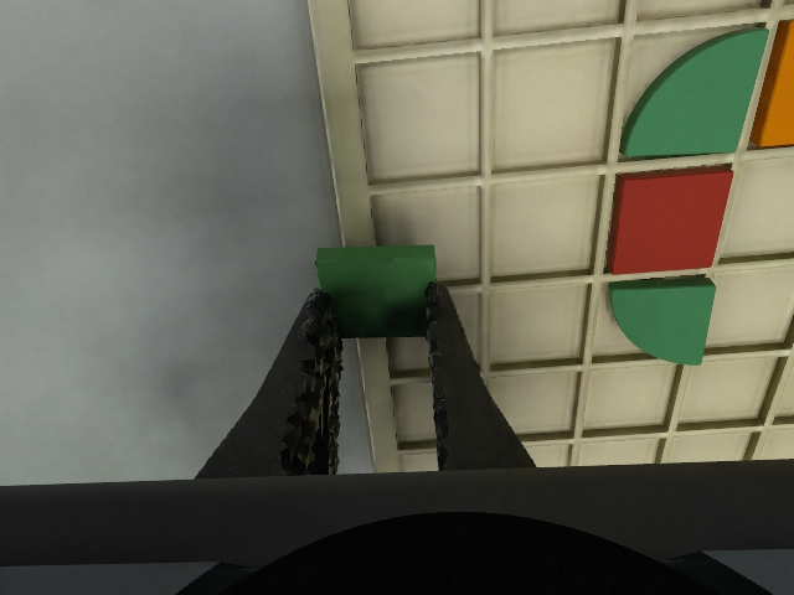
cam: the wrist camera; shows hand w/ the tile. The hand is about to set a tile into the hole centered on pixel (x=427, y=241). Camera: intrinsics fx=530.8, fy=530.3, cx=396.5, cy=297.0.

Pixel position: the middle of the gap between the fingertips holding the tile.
[380, 297]
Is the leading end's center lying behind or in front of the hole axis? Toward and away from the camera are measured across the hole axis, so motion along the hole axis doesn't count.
Behind
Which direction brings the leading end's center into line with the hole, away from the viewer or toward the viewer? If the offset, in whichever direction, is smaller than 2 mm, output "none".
Toward
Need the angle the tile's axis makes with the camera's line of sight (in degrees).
45
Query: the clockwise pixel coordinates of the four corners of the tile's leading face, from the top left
[316, 246], [435, 243], [434, 322], [332, 324]
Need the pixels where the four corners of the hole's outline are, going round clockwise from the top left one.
[367, 194], [481, 184], [482, 284], [379, 292]
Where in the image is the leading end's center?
[379, 287]
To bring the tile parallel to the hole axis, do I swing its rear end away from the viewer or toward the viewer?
Toward
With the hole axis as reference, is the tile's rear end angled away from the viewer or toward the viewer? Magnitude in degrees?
16 degrees away
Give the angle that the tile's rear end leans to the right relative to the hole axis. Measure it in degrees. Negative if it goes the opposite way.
-1
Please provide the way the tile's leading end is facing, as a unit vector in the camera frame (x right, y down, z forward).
[0.01, -0.72, 0.70]
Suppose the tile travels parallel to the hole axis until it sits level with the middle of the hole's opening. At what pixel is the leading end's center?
[381, 258]
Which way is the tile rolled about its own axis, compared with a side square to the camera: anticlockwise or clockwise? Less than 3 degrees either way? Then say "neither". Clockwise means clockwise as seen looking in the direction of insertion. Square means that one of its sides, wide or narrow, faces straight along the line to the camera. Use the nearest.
Anticlockwise
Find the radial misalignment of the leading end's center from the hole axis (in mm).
12.8
